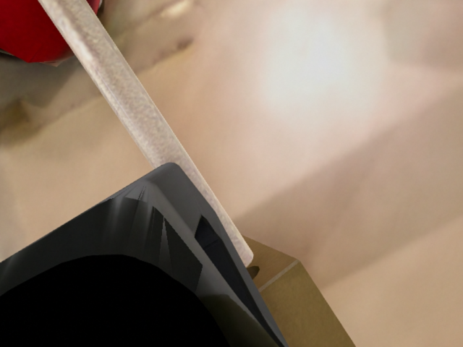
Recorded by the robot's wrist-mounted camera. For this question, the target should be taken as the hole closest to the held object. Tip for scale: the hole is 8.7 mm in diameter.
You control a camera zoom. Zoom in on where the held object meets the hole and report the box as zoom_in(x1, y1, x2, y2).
zoom_in(180, 210, 280, 310)
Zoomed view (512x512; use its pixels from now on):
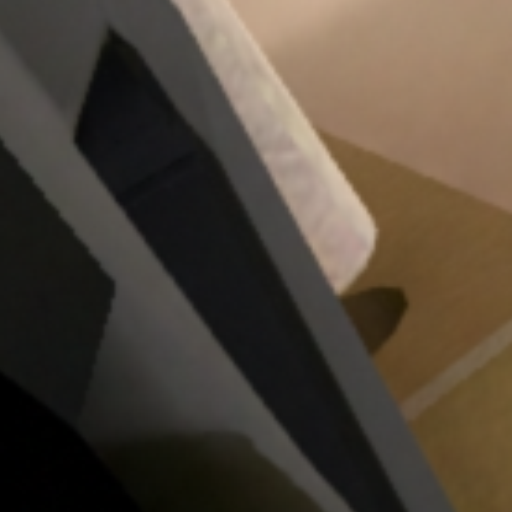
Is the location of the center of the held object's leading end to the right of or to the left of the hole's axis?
Right
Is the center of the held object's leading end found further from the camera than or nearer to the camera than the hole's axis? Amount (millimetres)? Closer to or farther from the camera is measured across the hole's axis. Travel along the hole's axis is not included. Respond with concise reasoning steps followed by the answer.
Leading end at (308, 281), hole at (310, 357)
Gap along the axis ≈ 1.5 mm
Pushed straight in, it lands at (329, 312)
Its miss has a component of 25.8 px further from the camera
Scale that way ≈ 8.43 px/mm
Offset = 25.8 / 8.43 = 3.1 mm
=> 3.1 mm further
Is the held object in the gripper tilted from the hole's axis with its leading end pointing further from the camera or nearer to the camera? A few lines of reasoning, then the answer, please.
Leading end at (308, 281)
10 mm back along its center line: (169, 77)
If it were straight, that would be at (166, 72)
The difference has a component of 4.7 px nearer to the camera
At about 5.6 px/mm, that's 4.7 / 5.6 = 0.8 mm
Its tail end leans asin(0.8 / 10) = 5° that way, so its leading end points further from the camera
=> Further
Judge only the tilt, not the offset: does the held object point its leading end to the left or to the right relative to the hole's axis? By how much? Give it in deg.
0°
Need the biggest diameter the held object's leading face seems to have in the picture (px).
176
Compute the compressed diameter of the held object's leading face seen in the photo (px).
67
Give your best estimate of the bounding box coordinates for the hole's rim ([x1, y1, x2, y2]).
[215, 287, 406, 430]
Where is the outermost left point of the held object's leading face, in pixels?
(234, 332)
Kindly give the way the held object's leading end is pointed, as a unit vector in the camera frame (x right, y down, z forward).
[0.53, 0.82, 0.23]
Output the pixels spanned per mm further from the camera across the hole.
8.7
